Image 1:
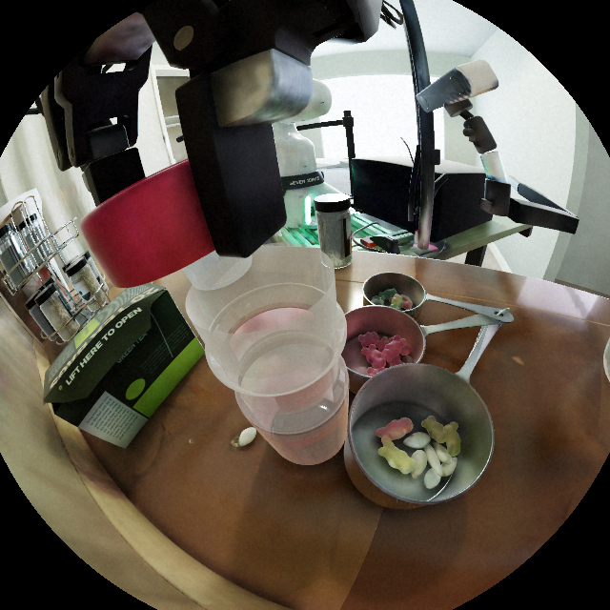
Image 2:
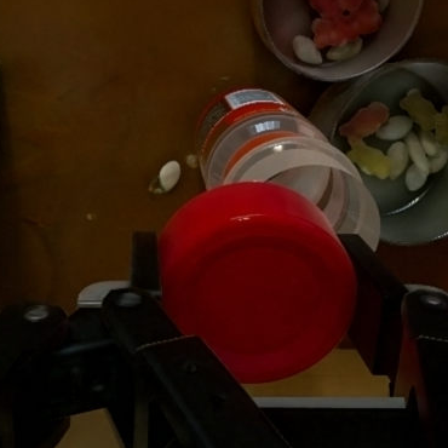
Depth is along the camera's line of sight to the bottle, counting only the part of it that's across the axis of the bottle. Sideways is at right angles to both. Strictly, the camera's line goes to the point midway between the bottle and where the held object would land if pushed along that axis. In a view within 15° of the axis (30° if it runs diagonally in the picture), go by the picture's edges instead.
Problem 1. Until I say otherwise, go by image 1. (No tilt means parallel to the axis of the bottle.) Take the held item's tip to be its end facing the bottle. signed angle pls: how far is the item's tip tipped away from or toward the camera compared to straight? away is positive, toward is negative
+3°

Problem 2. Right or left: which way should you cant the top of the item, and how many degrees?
Right, 3 degrees

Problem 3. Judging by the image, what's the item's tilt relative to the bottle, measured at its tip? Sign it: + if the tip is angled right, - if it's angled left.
3°

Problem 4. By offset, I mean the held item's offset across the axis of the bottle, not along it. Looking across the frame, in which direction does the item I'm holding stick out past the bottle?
To the left.

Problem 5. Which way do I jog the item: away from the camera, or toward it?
toward
